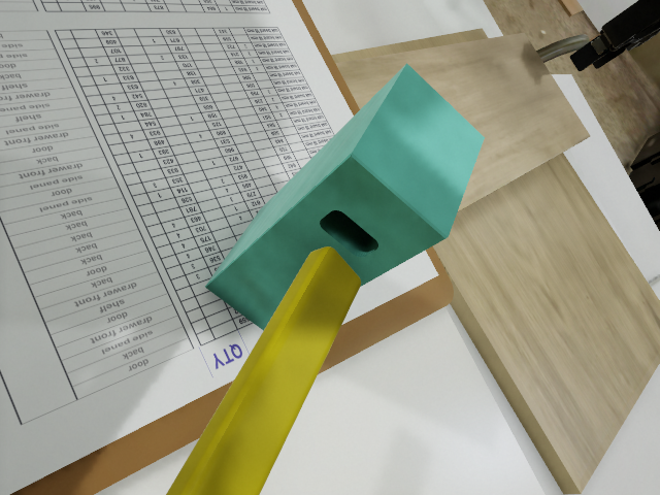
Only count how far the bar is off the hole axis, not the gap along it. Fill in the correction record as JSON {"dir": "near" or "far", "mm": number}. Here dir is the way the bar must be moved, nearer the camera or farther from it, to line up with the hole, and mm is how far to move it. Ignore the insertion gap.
{"dir": "far", "mm": 1.8}
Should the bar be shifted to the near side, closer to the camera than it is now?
No
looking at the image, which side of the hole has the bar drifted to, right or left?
right
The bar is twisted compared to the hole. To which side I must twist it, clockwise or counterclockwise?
Counterclockwise
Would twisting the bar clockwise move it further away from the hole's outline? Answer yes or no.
Yes
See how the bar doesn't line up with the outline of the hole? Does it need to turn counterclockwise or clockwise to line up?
counterclockwise
